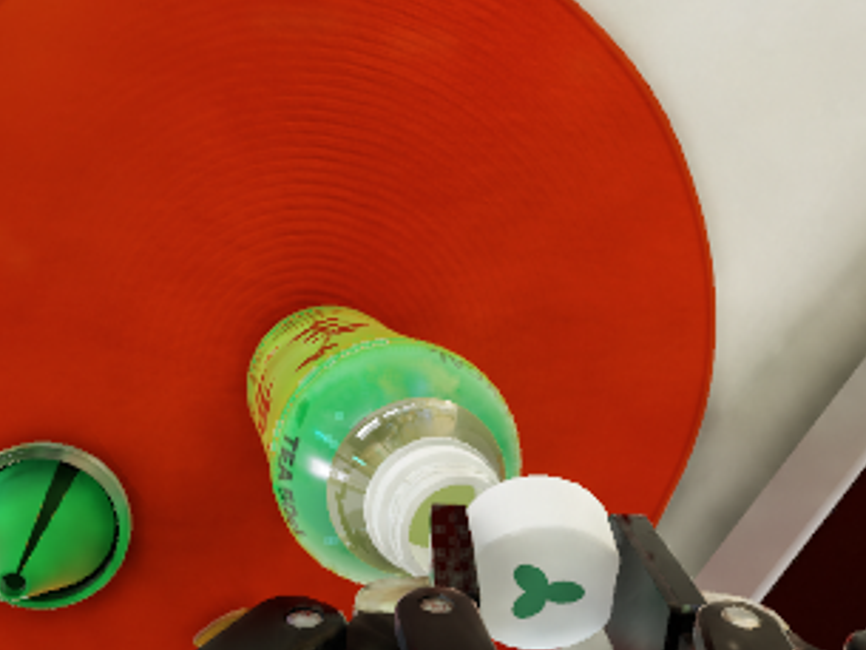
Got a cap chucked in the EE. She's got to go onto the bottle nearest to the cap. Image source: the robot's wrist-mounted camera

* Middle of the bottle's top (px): [457, 533]
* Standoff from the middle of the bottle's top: 13 mm
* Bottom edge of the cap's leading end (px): [526, 596]
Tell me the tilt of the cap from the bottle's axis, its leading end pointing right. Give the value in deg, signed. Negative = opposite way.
12.7
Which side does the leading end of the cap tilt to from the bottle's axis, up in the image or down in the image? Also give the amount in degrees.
17.8° up
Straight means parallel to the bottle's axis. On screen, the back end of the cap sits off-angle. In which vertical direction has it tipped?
Down
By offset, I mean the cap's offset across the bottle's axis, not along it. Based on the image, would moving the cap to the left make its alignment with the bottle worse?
No
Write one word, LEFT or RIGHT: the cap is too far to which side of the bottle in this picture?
RIGHT
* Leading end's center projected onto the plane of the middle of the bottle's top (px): [509, 517]
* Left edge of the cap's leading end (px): [455, 532]
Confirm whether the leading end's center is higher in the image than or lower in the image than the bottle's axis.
Higher
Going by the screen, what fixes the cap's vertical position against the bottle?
Bring it lower
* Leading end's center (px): [532, 537]
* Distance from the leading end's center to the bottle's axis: 12 mm
